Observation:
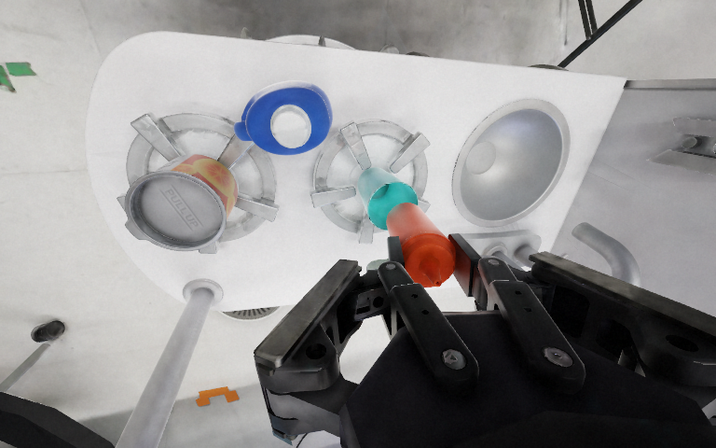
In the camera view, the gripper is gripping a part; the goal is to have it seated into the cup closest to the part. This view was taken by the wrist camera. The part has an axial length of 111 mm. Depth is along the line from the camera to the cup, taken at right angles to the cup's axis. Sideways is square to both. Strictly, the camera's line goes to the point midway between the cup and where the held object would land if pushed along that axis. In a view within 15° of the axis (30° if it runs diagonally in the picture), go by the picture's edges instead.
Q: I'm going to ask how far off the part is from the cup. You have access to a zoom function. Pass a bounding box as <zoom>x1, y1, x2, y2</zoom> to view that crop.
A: <zoom>360, 150, 570, 360</zoom>
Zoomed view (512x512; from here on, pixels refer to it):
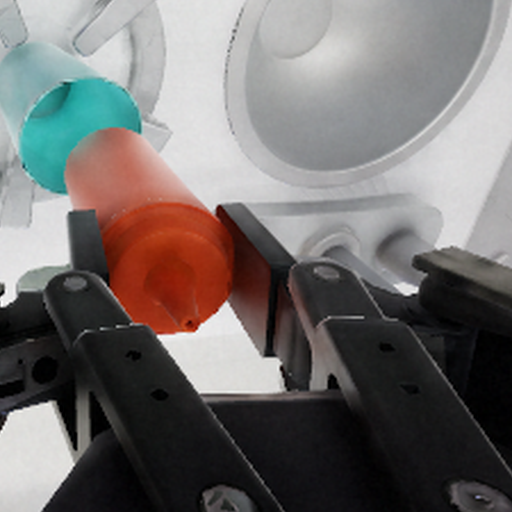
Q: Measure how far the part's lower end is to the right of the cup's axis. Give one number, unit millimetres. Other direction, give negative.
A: 0.6
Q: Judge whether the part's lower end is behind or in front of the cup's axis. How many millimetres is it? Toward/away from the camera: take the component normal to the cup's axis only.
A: Behind, 15.1 mm
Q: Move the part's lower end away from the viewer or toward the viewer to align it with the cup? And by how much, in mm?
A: Toward, 15.1 mm
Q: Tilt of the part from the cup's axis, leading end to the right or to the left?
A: Right
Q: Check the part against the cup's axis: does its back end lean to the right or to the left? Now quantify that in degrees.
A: Left, 3.4°
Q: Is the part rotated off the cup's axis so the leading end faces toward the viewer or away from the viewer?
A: Away
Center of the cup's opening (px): (81, 139)
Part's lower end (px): (111, 173)
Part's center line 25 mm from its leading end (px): (123, 194)
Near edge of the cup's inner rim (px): (45, 95)
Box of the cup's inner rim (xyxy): [20, 79, 139, 193]
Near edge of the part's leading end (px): (83, 137)
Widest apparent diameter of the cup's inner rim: 125 px
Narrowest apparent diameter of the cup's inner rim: 106 px
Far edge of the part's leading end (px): (139, 208)
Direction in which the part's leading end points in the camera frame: [0.02, -0.28, 0.96]
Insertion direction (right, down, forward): [-0.21, -0.45, 0.87]
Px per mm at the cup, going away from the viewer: 2.4
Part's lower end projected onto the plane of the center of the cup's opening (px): (104, 164)
